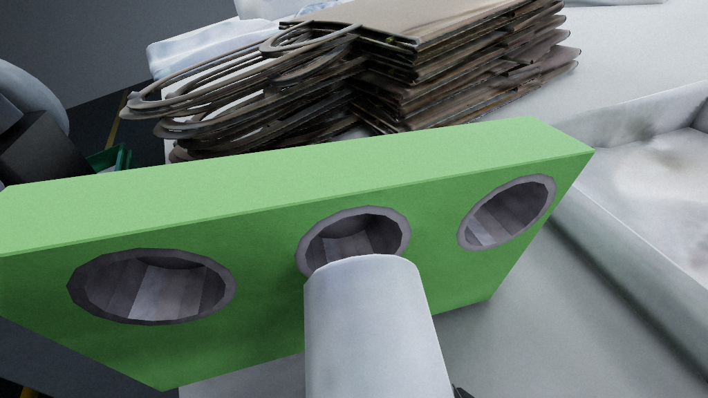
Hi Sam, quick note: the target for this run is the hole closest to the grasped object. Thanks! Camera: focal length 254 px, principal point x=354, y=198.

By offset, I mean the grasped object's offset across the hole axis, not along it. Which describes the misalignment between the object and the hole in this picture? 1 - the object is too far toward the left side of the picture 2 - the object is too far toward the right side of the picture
1

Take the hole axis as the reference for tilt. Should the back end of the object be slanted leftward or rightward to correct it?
It should be slanted rightward.

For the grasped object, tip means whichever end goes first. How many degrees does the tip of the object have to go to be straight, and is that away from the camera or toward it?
12°, away from the camera

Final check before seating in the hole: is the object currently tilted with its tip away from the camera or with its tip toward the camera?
It is tilted with its tip 12° toward the camera.

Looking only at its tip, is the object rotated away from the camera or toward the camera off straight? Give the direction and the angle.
Toward the camera, 12°

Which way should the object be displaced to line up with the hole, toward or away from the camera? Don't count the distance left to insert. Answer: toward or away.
away

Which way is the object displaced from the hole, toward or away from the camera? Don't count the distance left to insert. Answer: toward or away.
toward
